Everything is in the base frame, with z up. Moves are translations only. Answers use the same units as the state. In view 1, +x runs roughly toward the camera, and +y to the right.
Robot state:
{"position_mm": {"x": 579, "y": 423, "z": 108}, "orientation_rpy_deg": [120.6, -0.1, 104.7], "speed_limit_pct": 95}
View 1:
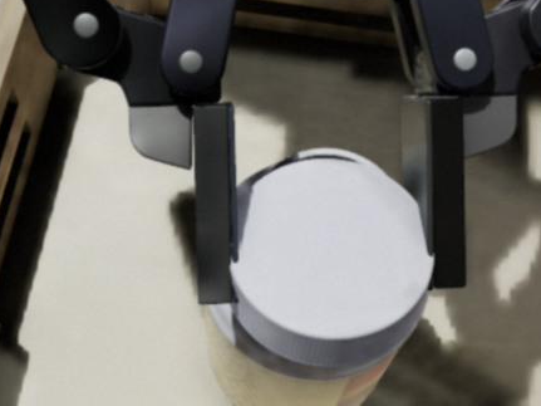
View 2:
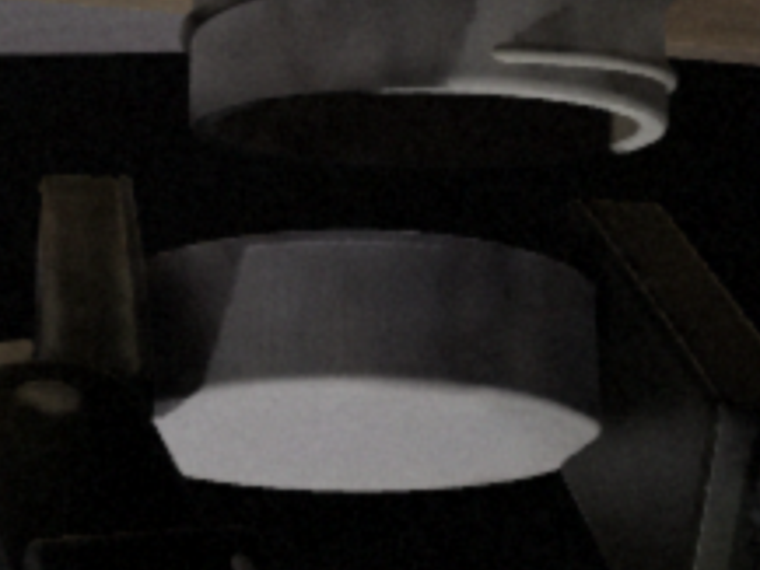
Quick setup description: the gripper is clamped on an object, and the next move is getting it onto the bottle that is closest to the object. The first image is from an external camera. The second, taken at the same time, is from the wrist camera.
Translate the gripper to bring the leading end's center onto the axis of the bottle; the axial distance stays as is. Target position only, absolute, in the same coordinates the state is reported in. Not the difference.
{"x": 563, "y": 422, "z": 108}
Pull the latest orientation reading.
[120.6, -0.1, 104.7]
